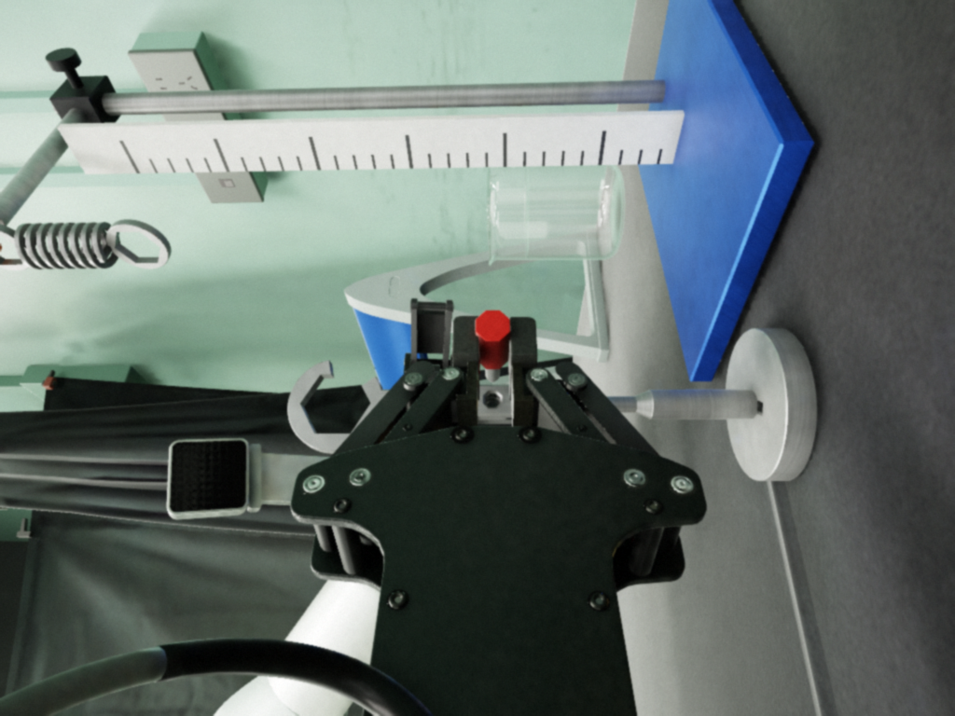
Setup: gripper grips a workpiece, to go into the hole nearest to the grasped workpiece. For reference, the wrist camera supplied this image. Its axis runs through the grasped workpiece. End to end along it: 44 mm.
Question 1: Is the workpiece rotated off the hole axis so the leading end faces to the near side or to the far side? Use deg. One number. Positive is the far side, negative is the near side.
-2
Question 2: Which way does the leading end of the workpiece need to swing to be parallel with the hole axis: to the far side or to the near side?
Far side
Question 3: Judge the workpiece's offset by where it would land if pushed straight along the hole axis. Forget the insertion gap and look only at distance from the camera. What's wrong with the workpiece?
Too far from the camera.
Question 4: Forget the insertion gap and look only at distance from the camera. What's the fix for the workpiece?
Move it toward the camera.
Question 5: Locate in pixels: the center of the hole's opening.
(492, 399)
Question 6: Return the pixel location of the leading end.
(492, 379)
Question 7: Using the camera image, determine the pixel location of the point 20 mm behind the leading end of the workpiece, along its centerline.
(492, 357)
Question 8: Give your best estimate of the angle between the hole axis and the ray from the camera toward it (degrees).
16
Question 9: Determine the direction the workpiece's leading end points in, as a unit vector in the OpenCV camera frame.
[0.02, 0.39, 0.92]
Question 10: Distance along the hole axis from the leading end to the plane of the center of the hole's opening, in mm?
8.6 mm
